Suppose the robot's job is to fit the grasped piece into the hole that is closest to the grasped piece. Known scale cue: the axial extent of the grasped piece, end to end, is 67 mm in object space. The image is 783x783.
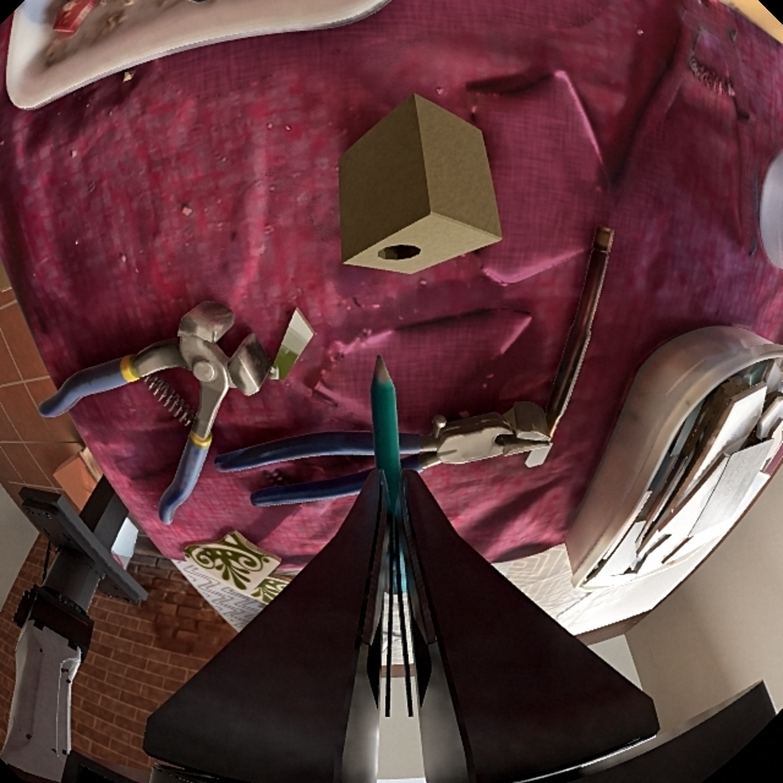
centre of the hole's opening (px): [399, 252]
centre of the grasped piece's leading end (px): [379, 355]
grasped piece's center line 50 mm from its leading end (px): [391, 535]
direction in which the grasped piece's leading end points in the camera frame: [-0.07, -1.00, 0.05]
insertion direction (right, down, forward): [-0.07, -1.00, -0.02]
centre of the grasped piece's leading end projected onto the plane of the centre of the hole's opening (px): [372, 256]
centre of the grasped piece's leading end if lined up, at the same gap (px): [407, 352]
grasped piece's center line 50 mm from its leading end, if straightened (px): [392, 531]
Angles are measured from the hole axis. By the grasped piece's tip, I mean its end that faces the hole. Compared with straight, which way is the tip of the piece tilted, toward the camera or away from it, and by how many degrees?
Away from the camera, 4°
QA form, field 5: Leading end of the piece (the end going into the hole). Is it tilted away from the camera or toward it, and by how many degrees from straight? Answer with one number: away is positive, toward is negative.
4°
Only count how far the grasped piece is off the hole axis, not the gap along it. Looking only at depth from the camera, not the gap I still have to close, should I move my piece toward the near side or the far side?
Toward the near side.
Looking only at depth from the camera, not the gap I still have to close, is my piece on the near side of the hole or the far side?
It's on the far side.
